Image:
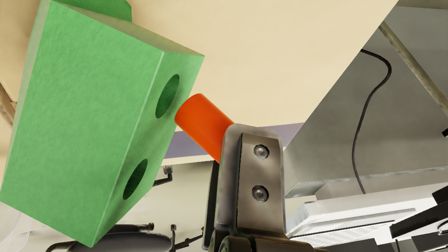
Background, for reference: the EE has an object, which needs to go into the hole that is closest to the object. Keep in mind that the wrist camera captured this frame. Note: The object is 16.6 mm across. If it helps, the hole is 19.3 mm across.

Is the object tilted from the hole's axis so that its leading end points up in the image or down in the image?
up
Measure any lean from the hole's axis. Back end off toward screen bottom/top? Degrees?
Toward screen bottom, 16°
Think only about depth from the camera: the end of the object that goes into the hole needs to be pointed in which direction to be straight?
Toward the camera
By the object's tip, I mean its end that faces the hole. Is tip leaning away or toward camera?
away
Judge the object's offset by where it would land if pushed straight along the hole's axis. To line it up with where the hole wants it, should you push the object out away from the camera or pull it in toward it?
Pull in
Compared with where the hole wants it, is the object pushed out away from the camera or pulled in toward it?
Pushed out
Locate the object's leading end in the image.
(188, 108)
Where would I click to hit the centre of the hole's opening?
(167, 96)
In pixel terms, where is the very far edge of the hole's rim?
(173, 99)
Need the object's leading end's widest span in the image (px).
40
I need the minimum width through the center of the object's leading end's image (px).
15
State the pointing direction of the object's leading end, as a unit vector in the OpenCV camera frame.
[-0.72, -0.65, 0.26]
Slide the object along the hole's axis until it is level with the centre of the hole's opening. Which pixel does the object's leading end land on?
(171, 100)
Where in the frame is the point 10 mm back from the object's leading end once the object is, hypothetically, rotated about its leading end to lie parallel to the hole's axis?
(210, 118)
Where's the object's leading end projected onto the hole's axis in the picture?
(186, 104)
